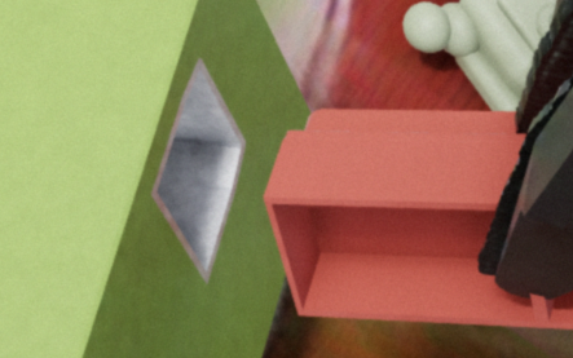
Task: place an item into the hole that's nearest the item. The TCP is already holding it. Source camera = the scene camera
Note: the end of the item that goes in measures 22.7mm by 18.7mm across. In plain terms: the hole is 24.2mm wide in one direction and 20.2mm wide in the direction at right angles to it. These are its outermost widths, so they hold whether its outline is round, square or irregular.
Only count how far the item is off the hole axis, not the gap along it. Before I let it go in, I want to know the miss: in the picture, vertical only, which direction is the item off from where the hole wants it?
Down

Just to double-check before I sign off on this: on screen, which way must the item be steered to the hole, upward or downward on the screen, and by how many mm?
Upward, 3.6 mm

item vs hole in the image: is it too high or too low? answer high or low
low

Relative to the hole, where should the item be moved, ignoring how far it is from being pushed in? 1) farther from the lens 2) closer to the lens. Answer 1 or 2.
1

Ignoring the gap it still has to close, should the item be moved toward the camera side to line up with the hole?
No

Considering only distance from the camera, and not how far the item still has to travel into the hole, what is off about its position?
It is too close to the camera

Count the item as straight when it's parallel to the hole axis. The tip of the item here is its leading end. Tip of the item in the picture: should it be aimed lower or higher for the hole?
higher

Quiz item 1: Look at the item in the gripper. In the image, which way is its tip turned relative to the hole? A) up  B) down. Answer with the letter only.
B

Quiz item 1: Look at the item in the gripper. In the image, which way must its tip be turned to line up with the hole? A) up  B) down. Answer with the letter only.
A

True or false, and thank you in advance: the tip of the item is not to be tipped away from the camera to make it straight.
False
